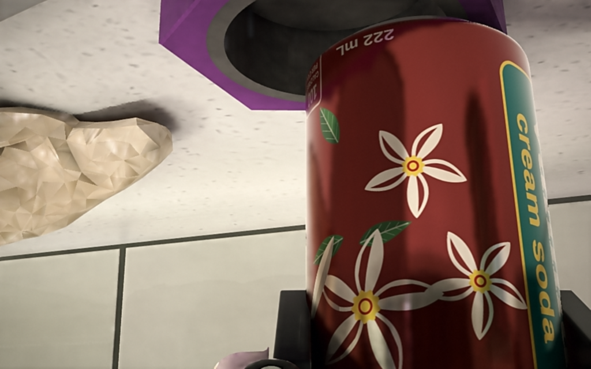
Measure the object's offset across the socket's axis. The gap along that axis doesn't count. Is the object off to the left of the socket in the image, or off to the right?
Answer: It's off to the right.
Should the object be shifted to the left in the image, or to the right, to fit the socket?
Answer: It should be shifted to the left.
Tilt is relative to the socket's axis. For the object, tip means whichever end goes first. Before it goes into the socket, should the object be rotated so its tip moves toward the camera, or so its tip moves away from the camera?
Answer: It should be rotated so its tip moves toward the camera.
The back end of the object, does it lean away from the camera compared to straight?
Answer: No
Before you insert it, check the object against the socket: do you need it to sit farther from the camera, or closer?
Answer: Closer
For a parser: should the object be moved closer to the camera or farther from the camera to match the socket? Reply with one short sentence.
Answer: It should be moved closer to the camera.
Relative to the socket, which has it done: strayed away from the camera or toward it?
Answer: away
